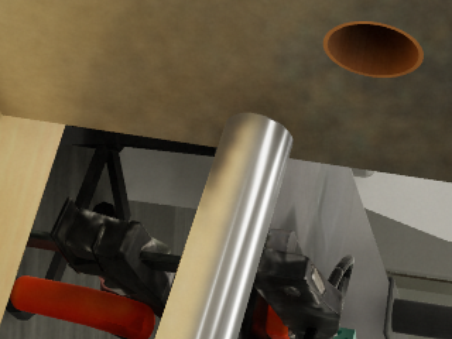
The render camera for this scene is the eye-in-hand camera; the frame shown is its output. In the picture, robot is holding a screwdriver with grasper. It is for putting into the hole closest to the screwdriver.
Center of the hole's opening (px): x=372, y=50
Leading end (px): x=260, y=129
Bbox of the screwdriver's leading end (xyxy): [227, 110, 294, 147]
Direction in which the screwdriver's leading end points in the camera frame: [0.32, -0.76, 0.56]
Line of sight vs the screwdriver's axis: 62°
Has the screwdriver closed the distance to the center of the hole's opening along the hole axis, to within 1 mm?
No
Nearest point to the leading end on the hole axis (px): x=361, y=117
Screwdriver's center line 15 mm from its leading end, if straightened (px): x=232, y=250
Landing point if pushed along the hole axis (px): x=275, y=65
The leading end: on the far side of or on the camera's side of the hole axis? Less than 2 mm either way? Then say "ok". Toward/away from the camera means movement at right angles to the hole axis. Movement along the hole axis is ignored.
Far side
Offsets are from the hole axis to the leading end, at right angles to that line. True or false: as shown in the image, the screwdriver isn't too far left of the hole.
False
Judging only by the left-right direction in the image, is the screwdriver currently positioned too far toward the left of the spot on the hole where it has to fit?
Yes
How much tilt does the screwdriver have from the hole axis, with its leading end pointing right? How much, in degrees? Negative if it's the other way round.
4
